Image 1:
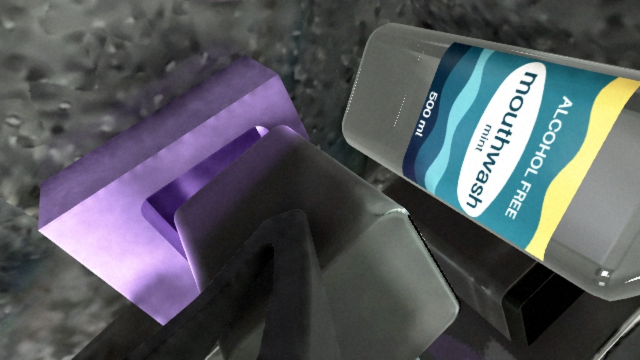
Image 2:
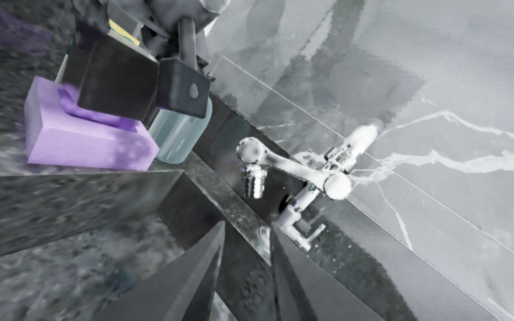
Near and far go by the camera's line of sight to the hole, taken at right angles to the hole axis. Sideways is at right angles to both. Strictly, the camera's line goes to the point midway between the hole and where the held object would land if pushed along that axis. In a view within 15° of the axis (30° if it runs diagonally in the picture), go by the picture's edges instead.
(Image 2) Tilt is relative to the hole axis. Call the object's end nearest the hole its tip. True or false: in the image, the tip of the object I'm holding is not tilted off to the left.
True

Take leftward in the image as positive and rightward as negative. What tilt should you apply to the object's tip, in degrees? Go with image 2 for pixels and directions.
5°

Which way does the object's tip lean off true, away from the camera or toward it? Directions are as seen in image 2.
Away

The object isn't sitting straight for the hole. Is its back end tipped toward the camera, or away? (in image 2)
Toward

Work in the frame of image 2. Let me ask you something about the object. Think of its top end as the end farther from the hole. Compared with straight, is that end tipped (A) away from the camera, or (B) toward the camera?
B

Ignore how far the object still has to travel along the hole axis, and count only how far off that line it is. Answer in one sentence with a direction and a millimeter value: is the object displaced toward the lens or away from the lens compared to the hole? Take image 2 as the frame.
It is displaced 12.4 mm away from the lens.

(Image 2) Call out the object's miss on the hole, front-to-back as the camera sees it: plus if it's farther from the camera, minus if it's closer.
+12.4 mm

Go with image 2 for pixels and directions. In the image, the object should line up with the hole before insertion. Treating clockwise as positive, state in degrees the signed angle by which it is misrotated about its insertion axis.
-7°

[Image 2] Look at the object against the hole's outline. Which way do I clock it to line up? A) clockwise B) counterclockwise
A
